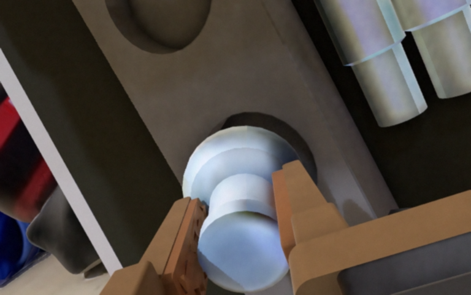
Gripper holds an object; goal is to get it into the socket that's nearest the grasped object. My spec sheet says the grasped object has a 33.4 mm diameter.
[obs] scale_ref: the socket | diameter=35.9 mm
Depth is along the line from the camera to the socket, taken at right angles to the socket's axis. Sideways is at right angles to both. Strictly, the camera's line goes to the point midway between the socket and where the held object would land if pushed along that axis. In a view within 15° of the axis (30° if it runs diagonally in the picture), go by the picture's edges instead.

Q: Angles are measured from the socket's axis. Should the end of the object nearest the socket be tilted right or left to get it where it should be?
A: right

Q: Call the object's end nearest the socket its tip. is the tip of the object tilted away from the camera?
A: yes

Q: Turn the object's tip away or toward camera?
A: toward

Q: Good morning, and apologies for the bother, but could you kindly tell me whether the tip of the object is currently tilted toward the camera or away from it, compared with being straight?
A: Away
